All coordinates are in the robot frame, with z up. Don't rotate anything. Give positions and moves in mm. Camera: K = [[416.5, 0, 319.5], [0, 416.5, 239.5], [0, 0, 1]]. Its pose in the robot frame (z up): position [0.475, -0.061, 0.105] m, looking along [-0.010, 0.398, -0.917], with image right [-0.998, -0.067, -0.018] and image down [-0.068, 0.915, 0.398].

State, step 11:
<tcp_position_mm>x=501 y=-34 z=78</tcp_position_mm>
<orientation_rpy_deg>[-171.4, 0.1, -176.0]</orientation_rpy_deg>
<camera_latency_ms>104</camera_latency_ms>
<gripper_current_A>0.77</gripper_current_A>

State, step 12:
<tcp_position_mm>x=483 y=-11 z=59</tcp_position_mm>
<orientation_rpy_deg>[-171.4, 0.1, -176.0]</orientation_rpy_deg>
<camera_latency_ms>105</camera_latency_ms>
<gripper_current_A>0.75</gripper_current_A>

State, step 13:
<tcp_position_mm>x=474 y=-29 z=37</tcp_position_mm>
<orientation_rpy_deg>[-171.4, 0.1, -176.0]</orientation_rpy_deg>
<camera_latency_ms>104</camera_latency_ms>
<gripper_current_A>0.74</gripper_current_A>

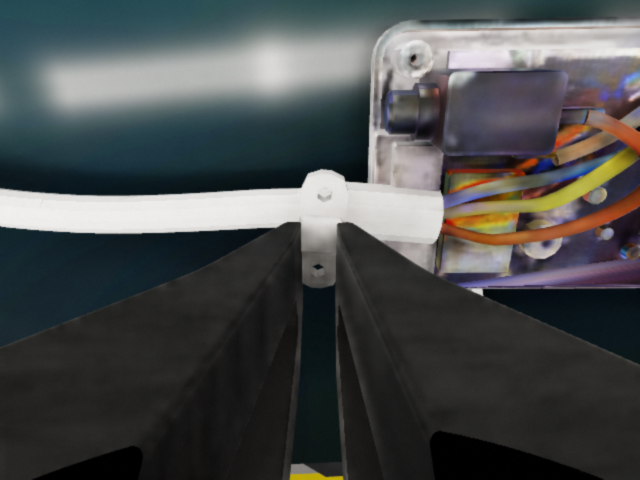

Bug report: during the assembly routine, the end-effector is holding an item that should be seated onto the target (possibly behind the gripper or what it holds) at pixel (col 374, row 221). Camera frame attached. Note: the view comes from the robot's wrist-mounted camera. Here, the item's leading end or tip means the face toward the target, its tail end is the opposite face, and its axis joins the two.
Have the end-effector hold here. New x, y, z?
x=474 y=-29 z=37
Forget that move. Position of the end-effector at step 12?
x=483 y=-11 z=59
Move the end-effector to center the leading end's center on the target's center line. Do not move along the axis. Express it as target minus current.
x=-11 y=2 z=0
